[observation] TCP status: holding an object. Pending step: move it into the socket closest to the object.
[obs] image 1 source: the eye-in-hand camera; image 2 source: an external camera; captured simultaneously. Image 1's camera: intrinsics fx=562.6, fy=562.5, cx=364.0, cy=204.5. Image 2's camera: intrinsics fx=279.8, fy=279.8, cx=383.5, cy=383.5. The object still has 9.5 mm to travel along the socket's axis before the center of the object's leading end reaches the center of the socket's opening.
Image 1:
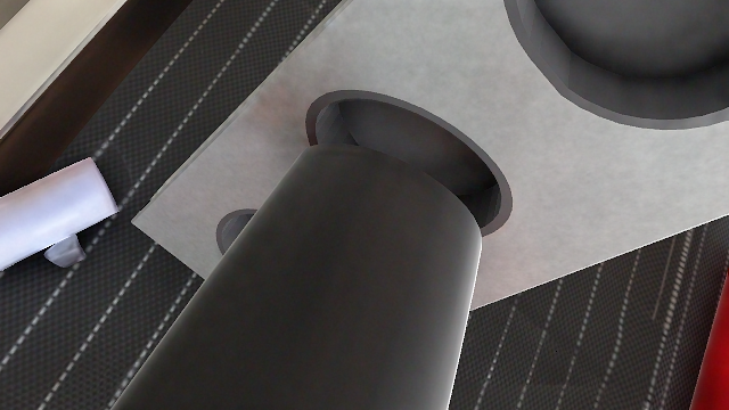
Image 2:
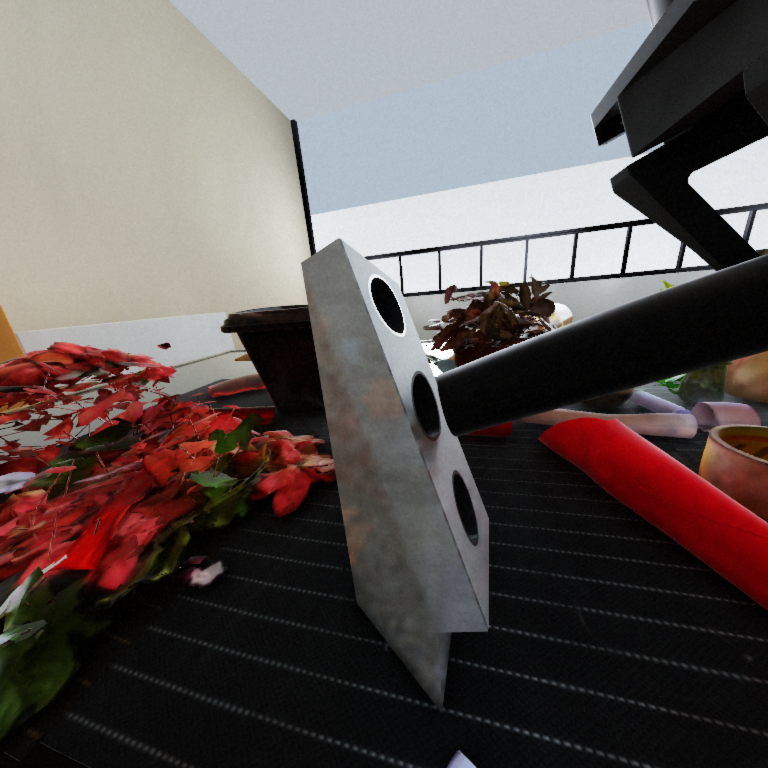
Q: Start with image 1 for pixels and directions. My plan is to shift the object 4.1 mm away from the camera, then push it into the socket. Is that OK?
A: Not yet. That move goes the wrong way. Move the object 4.1 mm towards the camera. Then slide it straight in.
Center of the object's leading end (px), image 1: (388, 209)
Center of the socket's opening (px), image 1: (405, 170)
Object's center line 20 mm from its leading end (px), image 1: (358, 275)
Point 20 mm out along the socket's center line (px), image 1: (380, 230)
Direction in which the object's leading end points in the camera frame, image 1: [0.32, -0.63, 0.71]
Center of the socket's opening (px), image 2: (426, 403)
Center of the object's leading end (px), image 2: (447, 404)
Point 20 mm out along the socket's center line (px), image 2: (464, 390)
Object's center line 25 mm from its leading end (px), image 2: (497, 387)
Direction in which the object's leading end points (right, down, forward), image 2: [-0.86, 0.34, 0.39]
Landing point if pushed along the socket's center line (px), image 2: (429, 409)
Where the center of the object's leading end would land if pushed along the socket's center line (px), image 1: (399, 182)
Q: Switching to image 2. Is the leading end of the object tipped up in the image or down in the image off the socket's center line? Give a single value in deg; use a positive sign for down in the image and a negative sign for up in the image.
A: 0
